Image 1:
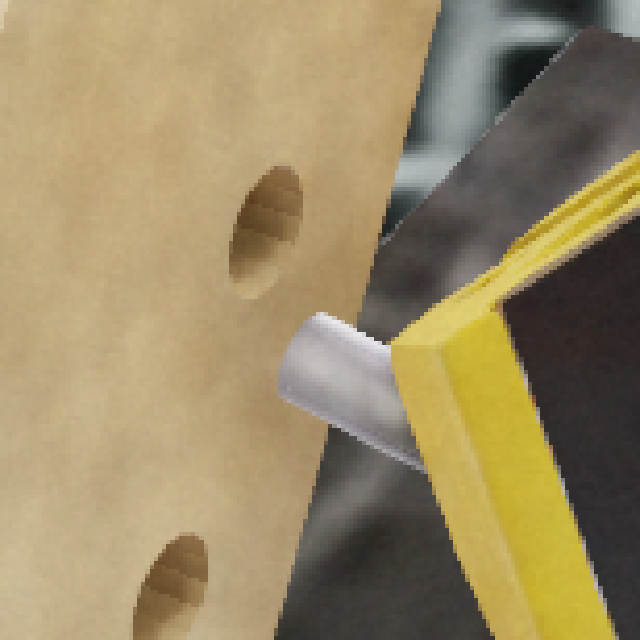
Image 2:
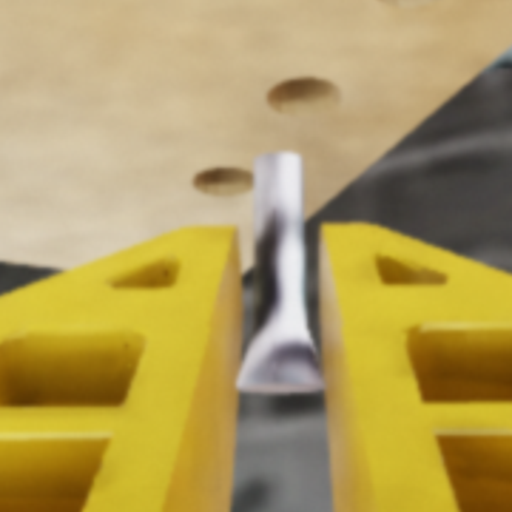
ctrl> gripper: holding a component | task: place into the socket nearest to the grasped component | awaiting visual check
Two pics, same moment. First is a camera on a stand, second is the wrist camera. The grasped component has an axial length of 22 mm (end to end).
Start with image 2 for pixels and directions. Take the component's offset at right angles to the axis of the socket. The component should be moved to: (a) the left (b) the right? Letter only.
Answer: b
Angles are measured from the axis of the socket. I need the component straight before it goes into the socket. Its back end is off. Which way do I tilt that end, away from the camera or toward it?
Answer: Toward the camera.
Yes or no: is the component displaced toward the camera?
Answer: No
